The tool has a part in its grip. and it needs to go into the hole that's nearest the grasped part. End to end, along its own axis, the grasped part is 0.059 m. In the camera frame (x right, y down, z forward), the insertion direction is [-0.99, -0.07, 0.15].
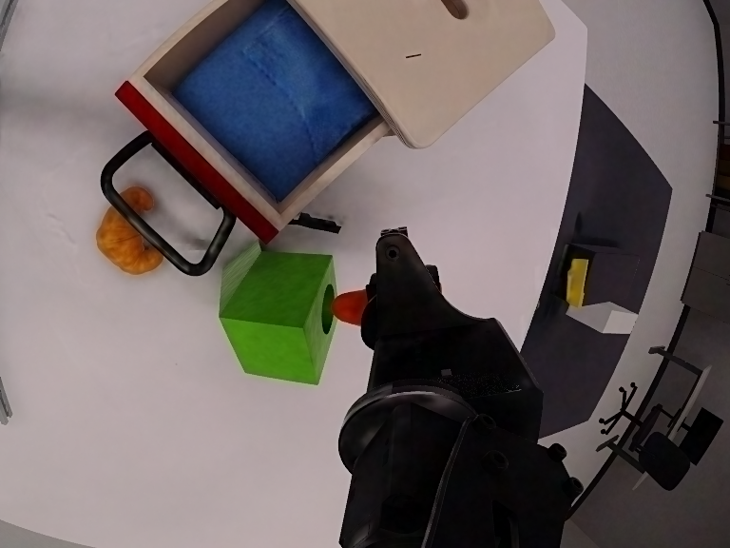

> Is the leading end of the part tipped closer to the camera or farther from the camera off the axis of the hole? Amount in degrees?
1 degree closer
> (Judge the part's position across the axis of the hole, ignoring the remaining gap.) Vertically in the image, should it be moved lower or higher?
Lower
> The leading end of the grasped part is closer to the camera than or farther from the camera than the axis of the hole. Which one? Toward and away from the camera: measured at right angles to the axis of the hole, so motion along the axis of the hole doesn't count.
closer
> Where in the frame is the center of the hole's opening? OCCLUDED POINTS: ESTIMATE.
(328, 309)
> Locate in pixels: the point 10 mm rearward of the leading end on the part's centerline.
(349, 307)
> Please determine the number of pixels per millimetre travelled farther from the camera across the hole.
0.4
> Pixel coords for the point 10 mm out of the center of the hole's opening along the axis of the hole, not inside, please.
(344, 310)
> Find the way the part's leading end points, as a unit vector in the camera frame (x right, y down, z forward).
[-0.99, -0.06, 0.12]
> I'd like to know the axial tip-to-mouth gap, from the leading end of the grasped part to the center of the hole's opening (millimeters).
7
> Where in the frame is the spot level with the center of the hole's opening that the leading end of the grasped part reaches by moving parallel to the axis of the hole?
(318, 305)
